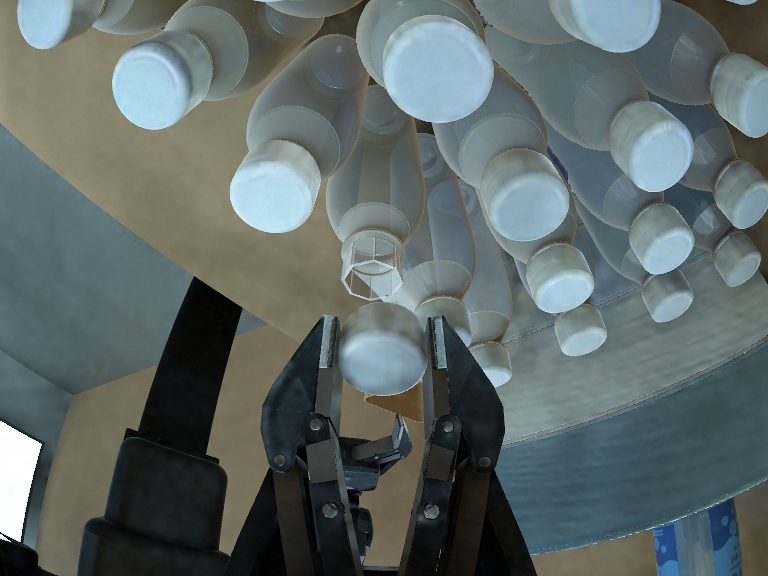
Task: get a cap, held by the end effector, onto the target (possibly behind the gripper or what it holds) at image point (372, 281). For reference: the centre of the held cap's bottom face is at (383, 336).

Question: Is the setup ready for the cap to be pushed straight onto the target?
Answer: Not yet. Tilt the cap's back end 19° away from the camera, pivoting on its leading end. Move the cap 5.2 mm left. Then push it straight on.
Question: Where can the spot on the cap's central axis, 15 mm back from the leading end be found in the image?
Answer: (382, 362)
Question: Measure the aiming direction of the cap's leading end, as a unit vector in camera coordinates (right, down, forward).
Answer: [0.01, -0.50, 0.87]
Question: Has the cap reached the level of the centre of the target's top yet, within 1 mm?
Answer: no
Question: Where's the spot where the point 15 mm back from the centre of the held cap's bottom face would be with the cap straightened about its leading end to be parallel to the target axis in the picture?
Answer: (382, 370)
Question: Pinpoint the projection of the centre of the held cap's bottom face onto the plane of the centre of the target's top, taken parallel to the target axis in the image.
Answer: (383, 281)
